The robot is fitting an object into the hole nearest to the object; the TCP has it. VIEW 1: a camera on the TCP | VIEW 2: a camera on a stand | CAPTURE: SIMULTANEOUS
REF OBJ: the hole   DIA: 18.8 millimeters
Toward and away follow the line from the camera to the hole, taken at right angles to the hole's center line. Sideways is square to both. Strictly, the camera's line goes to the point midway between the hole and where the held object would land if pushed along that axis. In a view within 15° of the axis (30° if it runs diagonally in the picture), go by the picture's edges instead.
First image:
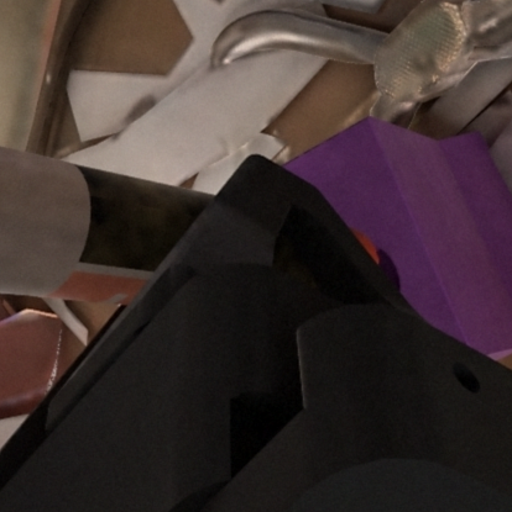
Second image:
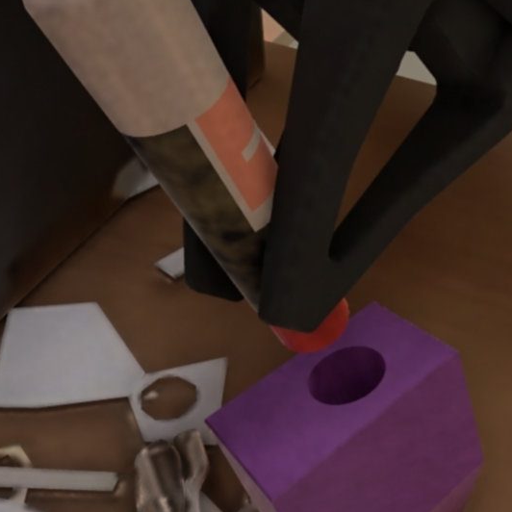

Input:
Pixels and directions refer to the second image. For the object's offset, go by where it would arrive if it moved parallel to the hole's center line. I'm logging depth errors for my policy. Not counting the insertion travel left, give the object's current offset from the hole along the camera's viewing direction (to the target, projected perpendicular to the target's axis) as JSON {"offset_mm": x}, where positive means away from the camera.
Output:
{"offset_mm": 4.6}
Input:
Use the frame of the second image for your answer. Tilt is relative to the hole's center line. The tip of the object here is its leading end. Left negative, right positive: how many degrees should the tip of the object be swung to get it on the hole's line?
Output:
-6.6°
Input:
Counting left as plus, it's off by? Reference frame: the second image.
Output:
2.4 mm
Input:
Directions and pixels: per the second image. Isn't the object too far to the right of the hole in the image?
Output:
No
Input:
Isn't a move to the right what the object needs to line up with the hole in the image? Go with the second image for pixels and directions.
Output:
Yes
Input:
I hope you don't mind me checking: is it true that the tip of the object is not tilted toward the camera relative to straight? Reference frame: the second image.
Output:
Yes
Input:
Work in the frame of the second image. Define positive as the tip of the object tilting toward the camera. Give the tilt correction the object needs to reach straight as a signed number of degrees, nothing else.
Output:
14.4
